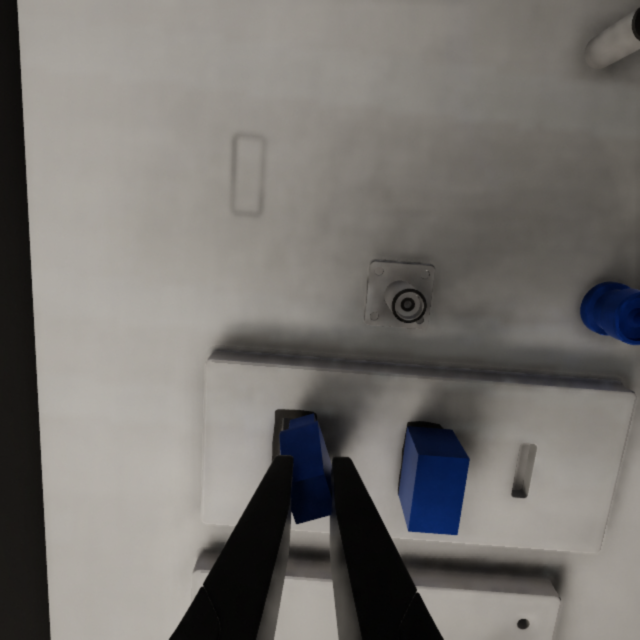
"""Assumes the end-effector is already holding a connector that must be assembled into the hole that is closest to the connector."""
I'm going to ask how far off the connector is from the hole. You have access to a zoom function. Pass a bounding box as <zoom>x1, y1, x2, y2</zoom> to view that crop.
<zoom>240, 330, 440, 530</zoom>
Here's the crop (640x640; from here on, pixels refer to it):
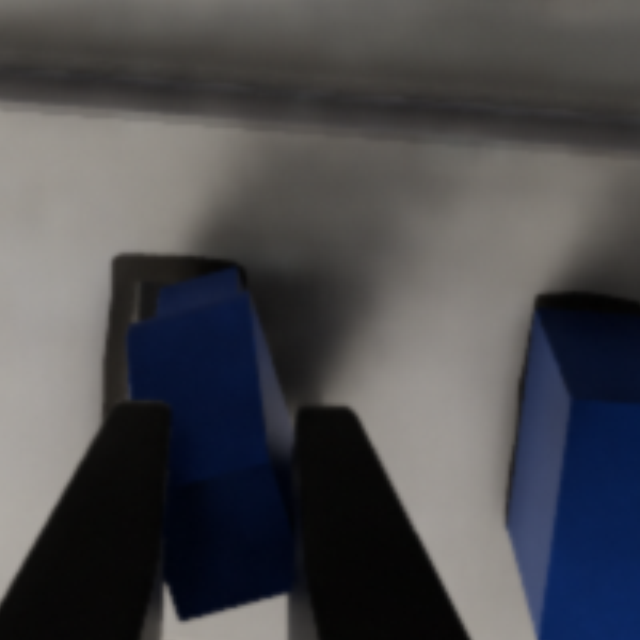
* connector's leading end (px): [229, 376]
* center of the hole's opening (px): [169, 387]
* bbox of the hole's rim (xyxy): [119, 279, 221, 492]
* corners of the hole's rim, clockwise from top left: [133, 279], [221, 286], [204, 492], [119, 485]
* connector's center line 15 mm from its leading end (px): [226, 464]
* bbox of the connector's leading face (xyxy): [159, 266, 298, 482]
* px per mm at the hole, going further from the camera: 10.6
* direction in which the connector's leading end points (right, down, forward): [0.00, -0.17, 0.99]
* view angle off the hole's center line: 28°
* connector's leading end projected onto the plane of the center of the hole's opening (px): [230, 358]
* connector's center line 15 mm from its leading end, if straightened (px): [224, 472]
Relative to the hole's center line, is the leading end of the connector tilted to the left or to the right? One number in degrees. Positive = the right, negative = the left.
0
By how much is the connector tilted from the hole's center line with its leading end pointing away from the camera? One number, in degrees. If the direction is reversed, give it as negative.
3
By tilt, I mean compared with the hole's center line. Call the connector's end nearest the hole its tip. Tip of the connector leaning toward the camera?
No
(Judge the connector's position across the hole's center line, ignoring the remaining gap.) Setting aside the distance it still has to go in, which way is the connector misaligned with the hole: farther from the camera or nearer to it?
Nearer
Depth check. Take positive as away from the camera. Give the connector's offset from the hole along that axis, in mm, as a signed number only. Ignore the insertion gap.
-3.3
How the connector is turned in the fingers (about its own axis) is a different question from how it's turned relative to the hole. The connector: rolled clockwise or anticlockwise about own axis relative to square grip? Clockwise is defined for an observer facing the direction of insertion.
anticlockwise
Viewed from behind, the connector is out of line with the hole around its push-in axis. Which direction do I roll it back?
Clockwise
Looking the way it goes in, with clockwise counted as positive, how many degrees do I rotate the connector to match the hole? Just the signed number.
+21
